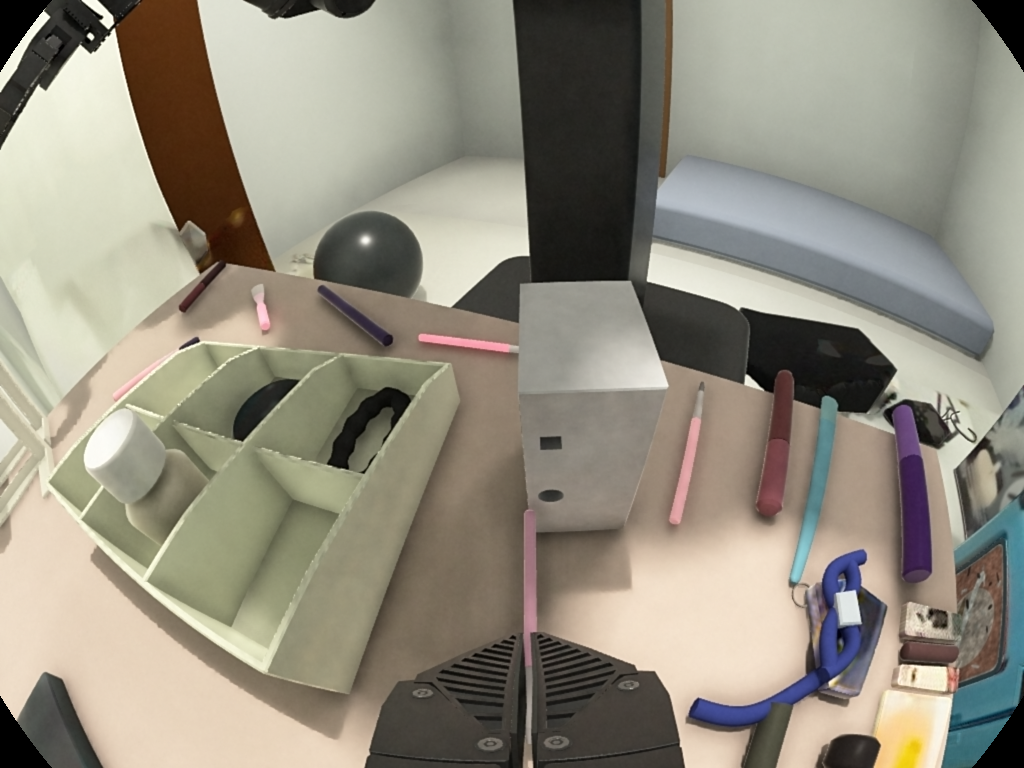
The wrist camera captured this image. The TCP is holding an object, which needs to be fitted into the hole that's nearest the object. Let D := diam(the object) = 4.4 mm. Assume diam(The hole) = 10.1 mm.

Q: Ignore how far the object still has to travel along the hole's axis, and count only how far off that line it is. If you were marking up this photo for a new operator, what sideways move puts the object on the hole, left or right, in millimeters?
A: Right, 8.4 mm
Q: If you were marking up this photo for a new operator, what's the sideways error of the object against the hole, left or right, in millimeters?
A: Left, 8.4 mm
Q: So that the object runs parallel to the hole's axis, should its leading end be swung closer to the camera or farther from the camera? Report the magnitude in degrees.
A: 1° farther
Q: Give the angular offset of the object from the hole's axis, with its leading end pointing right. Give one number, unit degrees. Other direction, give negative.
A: 0
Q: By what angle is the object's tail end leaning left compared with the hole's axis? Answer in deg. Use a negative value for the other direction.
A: 0
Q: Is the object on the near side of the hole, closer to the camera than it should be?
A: No
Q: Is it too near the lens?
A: No
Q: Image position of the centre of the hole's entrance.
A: (550, 495)
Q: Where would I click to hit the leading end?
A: (529, 511)
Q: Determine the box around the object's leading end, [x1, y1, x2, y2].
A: [524, 508, 535, 513]
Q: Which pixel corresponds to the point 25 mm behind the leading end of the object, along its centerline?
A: (530, 569)
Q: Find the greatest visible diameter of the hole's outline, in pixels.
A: 26
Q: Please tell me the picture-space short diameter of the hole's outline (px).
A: 13
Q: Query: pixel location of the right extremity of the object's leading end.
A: (535, 511)
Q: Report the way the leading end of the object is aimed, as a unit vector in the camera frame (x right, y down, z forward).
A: [0.02, -0.72, 0.70]
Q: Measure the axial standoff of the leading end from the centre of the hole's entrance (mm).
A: 2.4
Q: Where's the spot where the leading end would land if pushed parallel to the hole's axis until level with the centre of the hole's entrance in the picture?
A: (529, 506)
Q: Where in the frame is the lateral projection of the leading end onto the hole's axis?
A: (551, 501)
